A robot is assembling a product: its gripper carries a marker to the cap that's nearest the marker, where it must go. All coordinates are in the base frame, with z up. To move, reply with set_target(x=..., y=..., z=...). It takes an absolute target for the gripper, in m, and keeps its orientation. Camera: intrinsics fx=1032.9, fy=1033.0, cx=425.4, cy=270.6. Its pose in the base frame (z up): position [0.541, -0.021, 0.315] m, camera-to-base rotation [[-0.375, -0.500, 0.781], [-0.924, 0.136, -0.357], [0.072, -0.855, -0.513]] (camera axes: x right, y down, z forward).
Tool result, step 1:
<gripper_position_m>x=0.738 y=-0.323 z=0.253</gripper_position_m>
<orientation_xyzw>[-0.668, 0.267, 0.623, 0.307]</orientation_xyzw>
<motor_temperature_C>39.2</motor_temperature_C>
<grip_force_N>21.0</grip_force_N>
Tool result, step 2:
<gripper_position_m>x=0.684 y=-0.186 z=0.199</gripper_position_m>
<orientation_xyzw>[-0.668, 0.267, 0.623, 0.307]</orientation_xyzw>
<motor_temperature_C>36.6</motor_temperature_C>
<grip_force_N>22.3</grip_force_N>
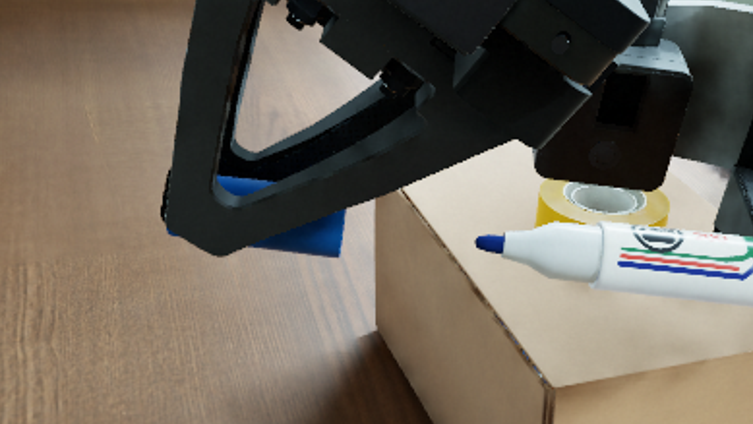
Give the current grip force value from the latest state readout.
22.3 N

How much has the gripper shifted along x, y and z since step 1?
x=-0.054 y=0.137 z=-0.054

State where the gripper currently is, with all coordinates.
x=0.684 y=-0.186 z=0.199
